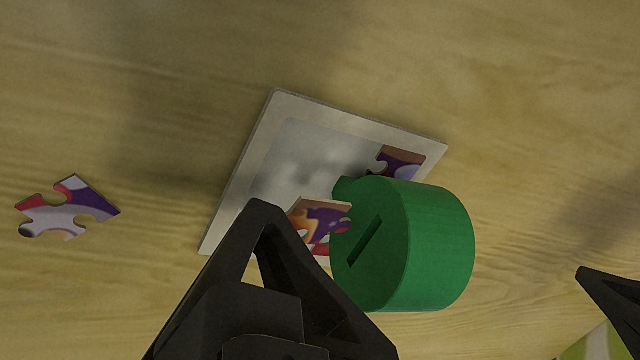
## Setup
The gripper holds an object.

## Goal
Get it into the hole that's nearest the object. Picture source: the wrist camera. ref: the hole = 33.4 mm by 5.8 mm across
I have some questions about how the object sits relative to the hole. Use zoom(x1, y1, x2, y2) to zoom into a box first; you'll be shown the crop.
zoom(230, 130, 420, 320)
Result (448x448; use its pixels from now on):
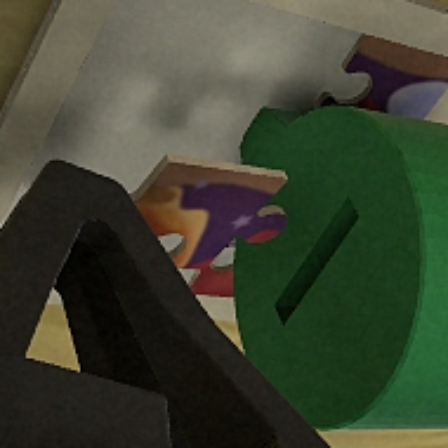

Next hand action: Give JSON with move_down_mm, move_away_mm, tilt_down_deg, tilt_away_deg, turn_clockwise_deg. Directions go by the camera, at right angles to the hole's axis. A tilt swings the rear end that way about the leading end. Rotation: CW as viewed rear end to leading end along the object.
{"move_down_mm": 6.9, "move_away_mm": -3.6, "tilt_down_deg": 0, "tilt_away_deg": 11, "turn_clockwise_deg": -5}

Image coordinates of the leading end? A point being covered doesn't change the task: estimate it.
[280, 226]

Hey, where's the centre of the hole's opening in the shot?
[314, 263]

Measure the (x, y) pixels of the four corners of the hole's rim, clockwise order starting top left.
[348, 195], [359, 216], [283, 326], [274, 305]

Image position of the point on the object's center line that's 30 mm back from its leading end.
[167, 214]

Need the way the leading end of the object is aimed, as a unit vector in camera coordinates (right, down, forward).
[0.75, 0.14, 0.64]

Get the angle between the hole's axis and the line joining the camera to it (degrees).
54°

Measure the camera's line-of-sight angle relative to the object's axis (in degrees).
45°

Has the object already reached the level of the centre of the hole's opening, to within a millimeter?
no

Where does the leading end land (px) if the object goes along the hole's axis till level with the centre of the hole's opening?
[307, 229]
